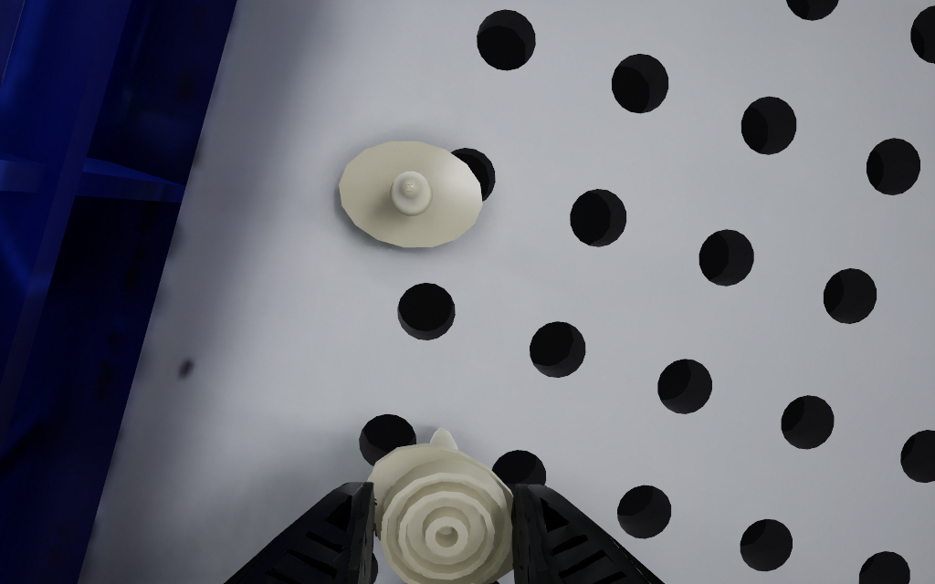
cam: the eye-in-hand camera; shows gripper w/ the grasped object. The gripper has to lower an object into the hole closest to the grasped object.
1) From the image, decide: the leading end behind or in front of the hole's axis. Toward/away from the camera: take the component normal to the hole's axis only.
In front
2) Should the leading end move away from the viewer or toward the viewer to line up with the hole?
Away
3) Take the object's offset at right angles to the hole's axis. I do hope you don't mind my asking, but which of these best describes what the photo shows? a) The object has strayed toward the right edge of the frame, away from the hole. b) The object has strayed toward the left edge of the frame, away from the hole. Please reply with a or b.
a
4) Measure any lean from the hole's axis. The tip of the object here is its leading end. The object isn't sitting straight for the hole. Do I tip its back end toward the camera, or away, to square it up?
Toward
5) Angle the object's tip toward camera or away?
away
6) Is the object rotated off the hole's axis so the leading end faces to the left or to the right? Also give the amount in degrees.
1 degree right
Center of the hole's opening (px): (387, 442)
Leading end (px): (441, 427)
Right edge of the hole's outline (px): (416, 441)
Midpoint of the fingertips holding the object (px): (444, 499)
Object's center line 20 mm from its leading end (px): (443, 475)
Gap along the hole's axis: 2.4 mm
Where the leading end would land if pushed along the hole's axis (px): (440, 423)
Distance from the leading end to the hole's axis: 10.0 mm
